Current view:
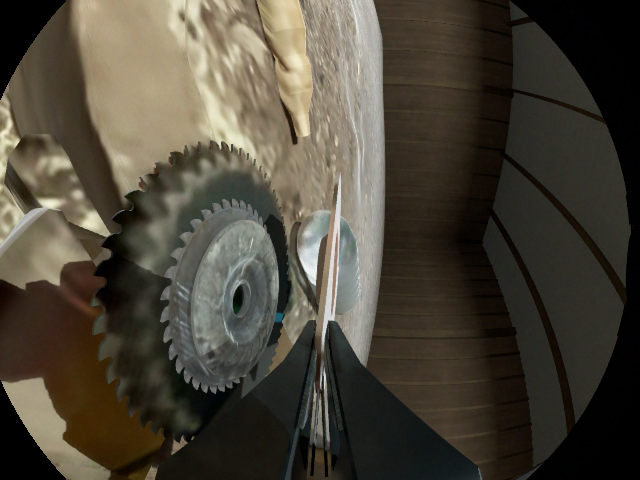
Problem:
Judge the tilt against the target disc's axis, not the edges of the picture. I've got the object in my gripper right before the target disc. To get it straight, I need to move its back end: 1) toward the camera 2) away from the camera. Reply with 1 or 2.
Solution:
1
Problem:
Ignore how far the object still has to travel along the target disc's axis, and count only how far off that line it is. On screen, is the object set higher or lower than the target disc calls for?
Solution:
higher
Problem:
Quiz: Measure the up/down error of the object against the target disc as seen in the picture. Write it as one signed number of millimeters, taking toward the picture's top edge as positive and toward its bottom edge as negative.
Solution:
+18.8 mm
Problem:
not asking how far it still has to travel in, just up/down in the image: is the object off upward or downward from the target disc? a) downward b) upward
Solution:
b
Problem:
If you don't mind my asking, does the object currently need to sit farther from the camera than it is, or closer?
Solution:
closer
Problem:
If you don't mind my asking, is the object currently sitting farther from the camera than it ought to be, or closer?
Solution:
farther
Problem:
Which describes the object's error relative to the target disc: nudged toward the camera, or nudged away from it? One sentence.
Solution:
It's nudged away from the camera.
